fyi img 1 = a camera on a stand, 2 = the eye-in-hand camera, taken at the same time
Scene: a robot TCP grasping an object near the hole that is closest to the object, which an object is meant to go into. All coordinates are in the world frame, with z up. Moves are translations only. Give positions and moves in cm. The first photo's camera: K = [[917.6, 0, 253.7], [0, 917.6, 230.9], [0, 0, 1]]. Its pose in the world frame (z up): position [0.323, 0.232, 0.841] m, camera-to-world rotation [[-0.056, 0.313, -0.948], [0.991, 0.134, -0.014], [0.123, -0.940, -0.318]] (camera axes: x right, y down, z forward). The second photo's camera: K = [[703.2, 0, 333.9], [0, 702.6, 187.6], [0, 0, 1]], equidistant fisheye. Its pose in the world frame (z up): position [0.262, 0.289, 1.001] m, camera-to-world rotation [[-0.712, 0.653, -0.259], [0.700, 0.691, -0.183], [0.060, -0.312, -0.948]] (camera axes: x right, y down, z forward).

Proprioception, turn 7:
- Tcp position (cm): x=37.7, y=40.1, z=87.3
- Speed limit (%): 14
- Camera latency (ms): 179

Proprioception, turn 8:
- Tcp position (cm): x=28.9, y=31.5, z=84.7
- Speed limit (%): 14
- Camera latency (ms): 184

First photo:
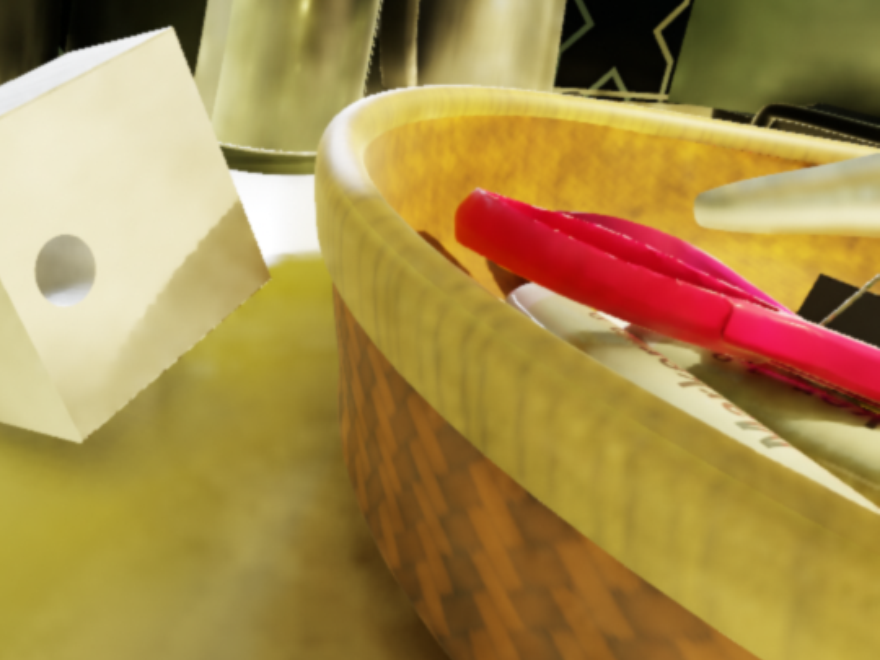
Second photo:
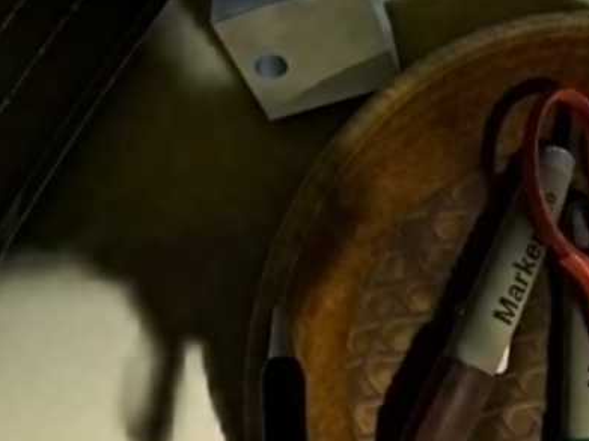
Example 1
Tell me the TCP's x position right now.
28.9 cm
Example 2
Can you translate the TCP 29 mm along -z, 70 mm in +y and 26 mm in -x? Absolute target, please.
x=26.3, y=38.5, z=81.8
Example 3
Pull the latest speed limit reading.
14%
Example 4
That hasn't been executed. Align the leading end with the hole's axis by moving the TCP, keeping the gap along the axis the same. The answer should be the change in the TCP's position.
x=0.2, y=0.1, z=-0.7
